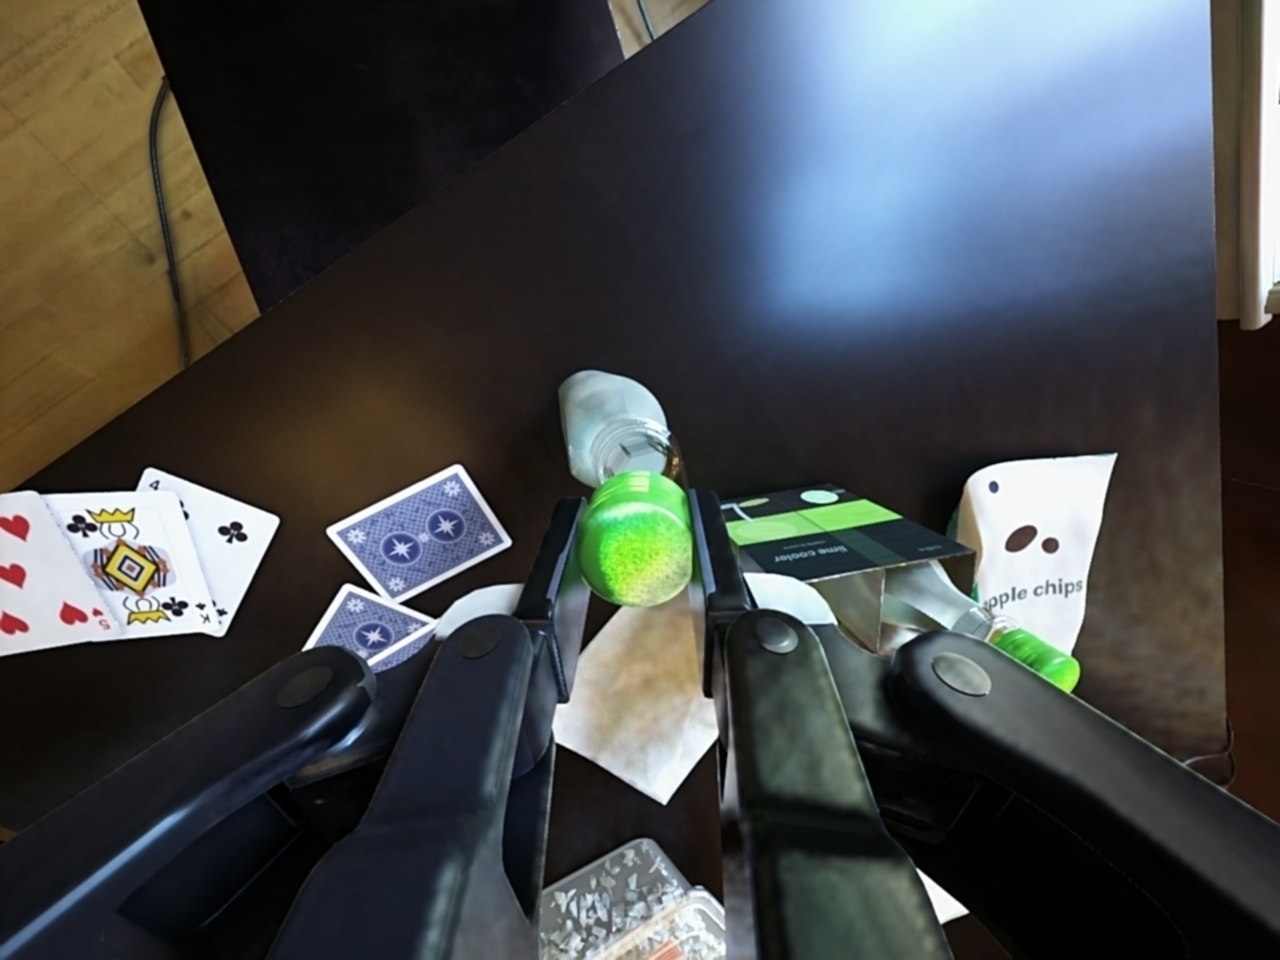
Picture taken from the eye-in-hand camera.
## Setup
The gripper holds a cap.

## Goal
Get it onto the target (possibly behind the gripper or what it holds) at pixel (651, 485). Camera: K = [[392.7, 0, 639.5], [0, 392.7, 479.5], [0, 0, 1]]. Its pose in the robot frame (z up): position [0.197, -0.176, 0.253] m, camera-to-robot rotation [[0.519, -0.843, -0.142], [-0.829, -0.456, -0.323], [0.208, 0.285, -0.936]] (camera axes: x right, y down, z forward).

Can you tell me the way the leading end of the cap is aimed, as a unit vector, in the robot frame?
[0.19, -0.18, -0.96]
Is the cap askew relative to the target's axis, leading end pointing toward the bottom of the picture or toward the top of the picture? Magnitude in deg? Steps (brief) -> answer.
Leading end at (639, 519)
10 mm back along its center line: (637, 540)
If it were straight, that would be at (648, 537)
The difference has a component of 2.8 px toward the bottom of the picture
At about 4.15 px/mm, that's 2.8 / 4.15 = 0.7 mm
Its rear end leans asin(0.7 / 10) = 4° that way, so its leading end points toward the top of the picture
Answer: 4 deg up
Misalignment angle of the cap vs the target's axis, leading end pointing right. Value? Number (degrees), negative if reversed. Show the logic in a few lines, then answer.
Leading end at (639, 519)
10 mm back along its center line: (637, 540)
If it were straight, that would be at (648, 537)
The difference has a component of 11.3 px left
At about 4.46 px/mm, that's 11.3 / 4.46 = 2.5 mm
Its rear end leans asin(2.5 / 10) = 14° that way, so its leading end points right
Answer: 14
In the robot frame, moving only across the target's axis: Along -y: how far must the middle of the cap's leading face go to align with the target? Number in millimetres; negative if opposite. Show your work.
Move right ≈ 4.4 mm, along [0.53, -0.85, 0.00]
Move toward the bottom of the picture ≈ -6.6 mm, along [-0.85, -0.53, 0.00]
y: 4.4 × -0.85 + -6.6 × -0.53 = -0.2 mm
Answer: 0.2
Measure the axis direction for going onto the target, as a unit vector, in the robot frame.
[0.00, 0.00, -1.00]
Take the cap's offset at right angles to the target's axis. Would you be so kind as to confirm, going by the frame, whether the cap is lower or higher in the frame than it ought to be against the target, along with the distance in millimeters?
Lower, 6.6 mm
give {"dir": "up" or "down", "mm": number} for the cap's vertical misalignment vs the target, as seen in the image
{"dir": "down", "mm": 6.6}
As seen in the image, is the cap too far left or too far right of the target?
Too far left
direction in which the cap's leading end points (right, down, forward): [0.05, -0.36, 0.93]
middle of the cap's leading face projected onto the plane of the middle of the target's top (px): (634, 510)
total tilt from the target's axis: 15 deg
